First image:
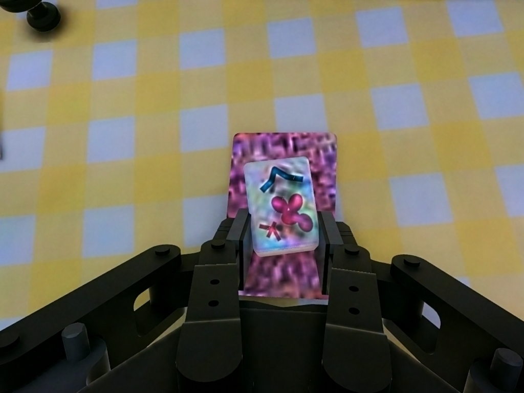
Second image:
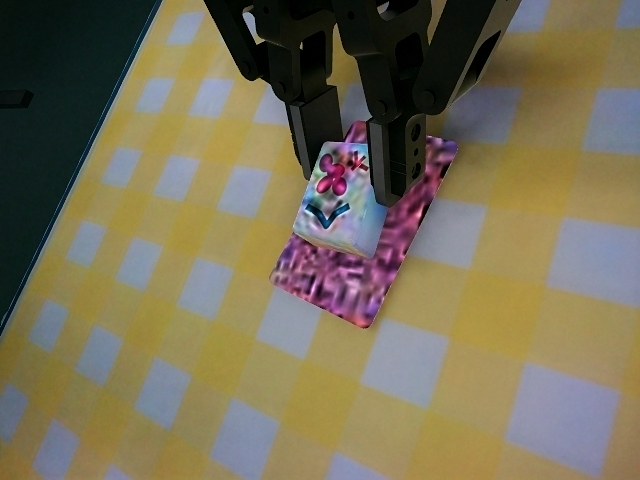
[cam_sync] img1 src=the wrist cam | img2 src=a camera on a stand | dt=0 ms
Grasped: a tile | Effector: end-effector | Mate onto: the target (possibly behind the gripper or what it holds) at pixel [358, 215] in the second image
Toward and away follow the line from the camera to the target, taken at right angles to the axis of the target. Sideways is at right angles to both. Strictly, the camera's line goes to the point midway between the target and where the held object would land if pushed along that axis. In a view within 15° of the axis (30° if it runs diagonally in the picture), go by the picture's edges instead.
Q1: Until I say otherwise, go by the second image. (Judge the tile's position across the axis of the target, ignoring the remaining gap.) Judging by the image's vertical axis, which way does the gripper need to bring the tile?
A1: Down
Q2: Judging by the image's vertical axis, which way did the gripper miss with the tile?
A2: Up
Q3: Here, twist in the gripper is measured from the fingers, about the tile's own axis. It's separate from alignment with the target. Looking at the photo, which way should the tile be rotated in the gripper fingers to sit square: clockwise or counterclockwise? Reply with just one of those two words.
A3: clockwise
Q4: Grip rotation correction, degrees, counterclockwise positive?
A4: -8.9°
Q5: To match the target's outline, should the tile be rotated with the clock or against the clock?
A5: with
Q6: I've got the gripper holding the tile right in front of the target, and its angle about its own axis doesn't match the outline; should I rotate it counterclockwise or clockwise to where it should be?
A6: Rotate it 9.4° clockwise.
